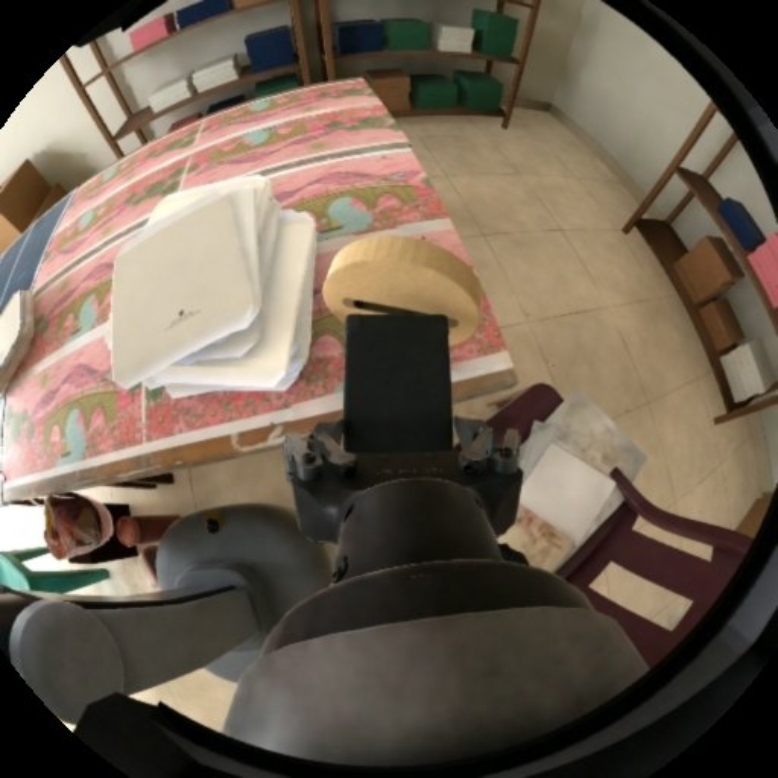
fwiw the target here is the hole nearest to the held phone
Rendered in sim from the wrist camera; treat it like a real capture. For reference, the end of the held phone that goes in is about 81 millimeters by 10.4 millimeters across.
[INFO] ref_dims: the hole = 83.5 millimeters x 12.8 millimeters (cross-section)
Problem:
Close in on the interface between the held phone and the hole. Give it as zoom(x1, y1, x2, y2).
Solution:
zoom(290, 180, 560, 450)
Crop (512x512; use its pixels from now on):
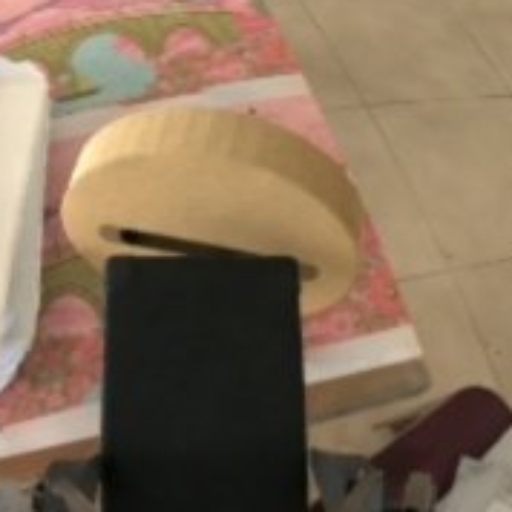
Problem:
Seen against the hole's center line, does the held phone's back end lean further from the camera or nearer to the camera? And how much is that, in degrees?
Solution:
Further, 3.2°
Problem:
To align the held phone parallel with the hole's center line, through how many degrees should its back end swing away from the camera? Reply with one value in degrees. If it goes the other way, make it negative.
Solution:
-3.2
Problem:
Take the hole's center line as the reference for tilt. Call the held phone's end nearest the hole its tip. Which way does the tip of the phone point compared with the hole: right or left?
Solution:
Left
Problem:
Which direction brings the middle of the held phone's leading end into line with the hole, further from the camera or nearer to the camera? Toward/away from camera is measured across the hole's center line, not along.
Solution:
Further
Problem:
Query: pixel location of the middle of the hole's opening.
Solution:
(207, 251)
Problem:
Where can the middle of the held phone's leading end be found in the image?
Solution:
(202, 255)
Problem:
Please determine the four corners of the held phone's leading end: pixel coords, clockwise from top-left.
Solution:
(106, 252), (296, 253), (293, 261), (108, 260)
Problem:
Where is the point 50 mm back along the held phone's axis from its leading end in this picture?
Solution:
(203, 371)
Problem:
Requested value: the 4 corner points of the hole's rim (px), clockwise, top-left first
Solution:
(118, 228), (299, 263), (294, 277), (120, 242)
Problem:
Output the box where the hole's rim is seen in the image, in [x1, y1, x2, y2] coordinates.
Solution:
[118, 228, 299, 277]
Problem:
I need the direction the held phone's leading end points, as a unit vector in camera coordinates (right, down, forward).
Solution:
[-0.01, -0.98, 0.22]
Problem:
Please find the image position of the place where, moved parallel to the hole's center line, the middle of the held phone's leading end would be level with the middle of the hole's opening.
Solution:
(209, 225)
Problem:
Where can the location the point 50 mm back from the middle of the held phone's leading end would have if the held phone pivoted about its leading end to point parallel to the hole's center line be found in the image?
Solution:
(175, 365)
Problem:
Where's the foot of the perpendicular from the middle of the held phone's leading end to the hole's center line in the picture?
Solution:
(200, 280)
